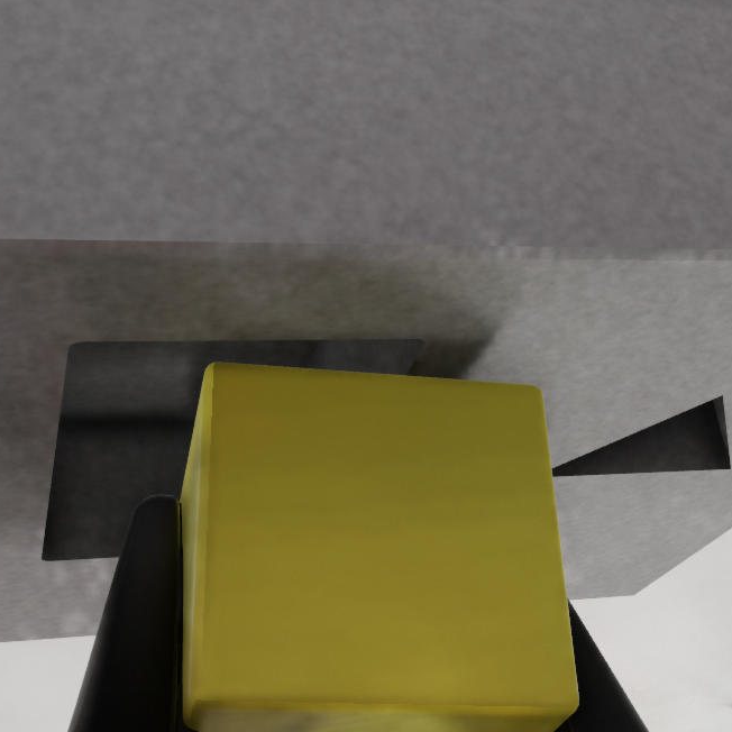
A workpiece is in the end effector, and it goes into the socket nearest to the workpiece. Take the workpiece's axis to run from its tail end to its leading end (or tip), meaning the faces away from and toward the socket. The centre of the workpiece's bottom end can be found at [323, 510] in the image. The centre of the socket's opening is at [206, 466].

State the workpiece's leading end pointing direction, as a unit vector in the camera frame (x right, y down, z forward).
[-0.05, -0.82, 0.56]
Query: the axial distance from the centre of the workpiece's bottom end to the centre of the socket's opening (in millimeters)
5.4
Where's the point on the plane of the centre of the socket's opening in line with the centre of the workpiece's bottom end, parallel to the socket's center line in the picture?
[317, 461]
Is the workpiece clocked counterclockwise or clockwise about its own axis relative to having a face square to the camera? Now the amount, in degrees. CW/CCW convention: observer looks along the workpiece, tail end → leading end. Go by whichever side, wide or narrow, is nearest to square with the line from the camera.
10° clockwise
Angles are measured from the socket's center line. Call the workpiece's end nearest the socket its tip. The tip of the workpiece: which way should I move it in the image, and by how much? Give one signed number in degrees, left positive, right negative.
6°
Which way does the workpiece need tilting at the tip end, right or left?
Left
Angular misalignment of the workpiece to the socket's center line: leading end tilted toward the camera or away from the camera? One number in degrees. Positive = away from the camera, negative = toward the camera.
+7
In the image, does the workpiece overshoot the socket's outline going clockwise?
No.
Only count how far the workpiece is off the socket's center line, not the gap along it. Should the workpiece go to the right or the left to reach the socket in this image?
The left
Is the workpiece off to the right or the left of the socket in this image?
The right
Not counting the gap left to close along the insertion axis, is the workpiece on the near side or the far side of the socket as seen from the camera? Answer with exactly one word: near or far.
far
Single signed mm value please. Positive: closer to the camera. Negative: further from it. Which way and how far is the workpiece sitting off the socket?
-2.2
